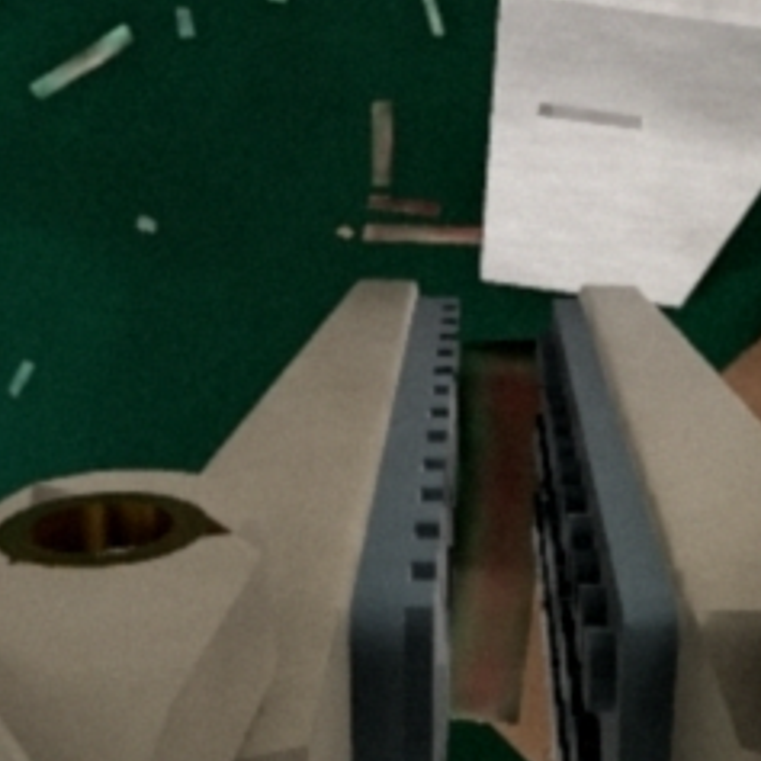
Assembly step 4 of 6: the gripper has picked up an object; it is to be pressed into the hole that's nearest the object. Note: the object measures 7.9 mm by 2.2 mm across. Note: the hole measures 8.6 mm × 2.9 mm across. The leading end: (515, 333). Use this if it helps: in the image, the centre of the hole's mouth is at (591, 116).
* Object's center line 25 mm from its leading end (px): (478, 658)
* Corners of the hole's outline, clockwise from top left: (539, 102), (646, 117), (642, 130), (537, 116)
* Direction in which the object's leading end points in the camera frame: [0.11, -0.99, 0.10]
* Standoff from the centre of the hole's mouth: 19.1 mm
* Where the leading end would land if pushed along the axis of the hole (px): (547, 95)
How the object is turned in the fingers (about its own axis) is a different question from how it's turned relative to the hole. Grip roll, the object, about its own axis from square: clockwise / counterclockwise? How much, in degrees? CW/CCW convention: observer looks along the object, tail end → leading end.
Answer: Counterclockwise, 3°
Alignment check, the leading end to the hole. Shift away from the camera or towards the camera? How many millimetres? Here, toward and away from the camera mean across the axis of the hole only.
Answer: Away, 3.3 mm
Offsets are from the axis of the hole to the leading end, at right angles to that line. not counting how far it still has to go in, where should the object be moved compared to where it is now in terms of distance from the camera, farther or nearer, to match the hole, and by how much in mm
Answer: farther, 3.3 mm
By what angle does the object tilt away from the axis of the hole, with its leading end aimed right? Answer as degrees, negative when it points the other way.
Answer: -1
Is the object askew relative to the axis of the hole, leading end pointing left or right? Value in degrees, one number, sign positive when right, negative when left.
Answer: -1
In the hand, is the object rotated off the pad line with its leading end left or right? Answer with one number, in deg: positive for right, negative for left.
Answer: 6
